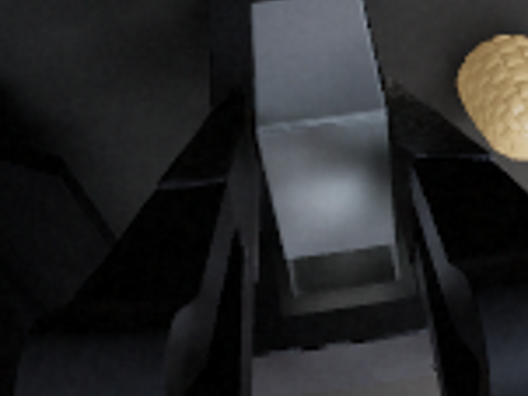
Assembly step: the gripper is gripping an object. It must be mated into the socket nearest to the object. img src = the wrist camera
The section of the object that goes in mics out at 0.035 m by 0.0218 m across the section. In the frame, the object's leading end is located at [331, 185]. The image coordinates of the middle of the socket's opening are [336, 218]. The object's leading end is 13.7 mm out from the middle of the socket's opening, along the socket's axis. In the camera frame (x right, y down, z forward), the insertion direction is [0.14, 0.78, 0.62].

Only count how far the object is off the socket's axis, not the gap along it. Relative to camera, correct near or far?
Far
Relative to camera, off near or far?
Near
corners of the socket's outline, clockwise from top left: [277, 163], [375, 148], [403, 279], [291, 296]
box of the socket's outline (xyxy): [277, 148, 403, 296]
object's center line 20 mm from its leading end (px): [321, 117]
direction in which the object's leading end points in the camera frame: [0.14, 0.79, 0.59]
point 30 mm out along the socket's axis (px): [324, 126]
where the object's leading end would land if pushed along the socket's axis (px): [336, 224]
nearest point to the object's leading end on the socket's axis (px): [331, 179]
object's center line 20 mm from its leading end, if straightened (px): [322, 119]
